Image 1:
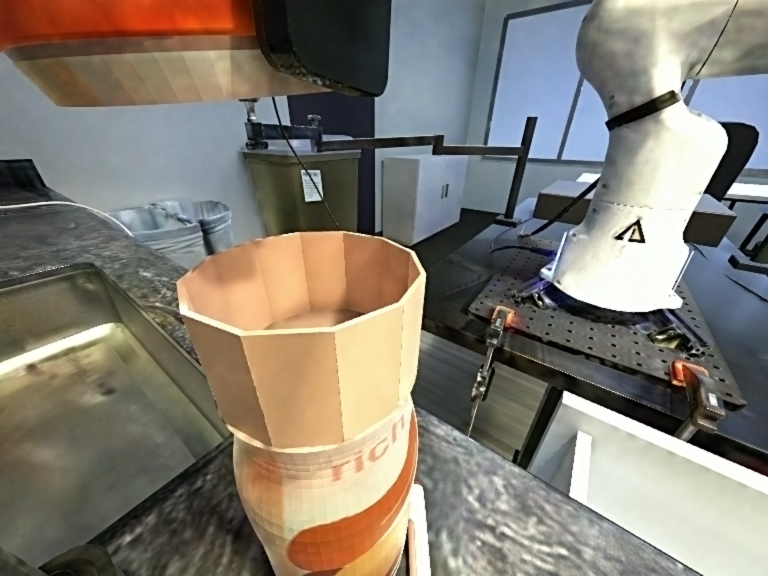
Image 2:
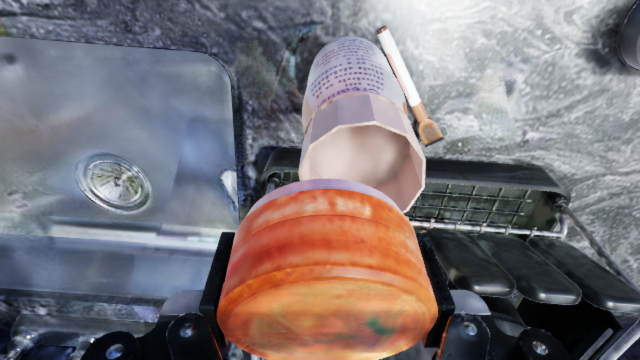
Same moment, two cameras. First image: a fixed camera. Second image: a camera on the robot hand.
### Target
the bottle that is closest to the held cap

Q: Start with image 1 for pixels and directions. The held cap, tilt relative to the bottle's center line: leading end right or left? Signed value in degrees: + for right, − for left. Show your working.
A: Leading end at (237, 90)
10 mm back along its center line: (220, 35)
If it were straight, that would be at (227, 36)
The difference has a component of 5.5 px left
At about 5.04 px/mm, that's 5.5 / 5.04 = 1.1 mm
Its tail end leans asin(1.1 / 10) = 6° that way, so its leading end points right
=> 6
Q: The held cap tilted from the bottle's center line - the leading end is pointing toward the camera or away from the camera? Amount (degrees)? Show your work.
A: If it were straight, the held cap would be seen about 96° from end-on
It's seen about 88° from end-on
Its tail end leans 96 - 88 = 8° toward the camera, so its leading end points away from the camera
=> 8° away
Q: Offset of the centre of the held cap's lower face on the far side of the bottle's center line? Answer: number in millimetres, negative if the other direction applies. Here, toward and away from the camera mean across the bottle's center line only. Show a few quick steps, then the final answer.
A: Image 1: leading end at (237, 90), bottle at (311, 264)
Image 2: leading end at (324, 236), bottle at (361, 179)
Let g be the gap along the axis, d the offset away from image 1's camera, and s the offset to the right in image 1
s ≈ -11.2 mm
In image 1 it looks 43.5 mm out along the axis: 0.92 g + 0.39 d + 0.03 s = 43.5
In image 2 it looks 21.3 mm out along the axis: 0.56 g - 0.6 d - 0.57 s = 21.3
Solving: g = 41.7 mm, d = 14.1 mm
=> 14.1
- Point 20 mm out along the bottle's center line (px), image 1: (302, 191)
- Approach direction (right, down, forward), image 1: [-0.01, 0.88, 0.48]
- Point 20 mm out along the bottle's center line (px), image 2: (364, 203)
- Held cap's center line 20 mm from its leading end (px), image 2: (325, 280)
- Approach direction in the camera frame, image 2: [0.04, -0.56, 0.83]
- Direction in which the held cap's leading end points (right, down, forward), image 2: [-0.02, -0.70, 0.72]
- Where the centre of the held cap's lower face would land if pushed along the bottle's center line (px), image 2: (326, 179)
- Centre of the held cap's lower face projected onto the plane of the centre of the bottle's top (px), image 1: (269, 251)
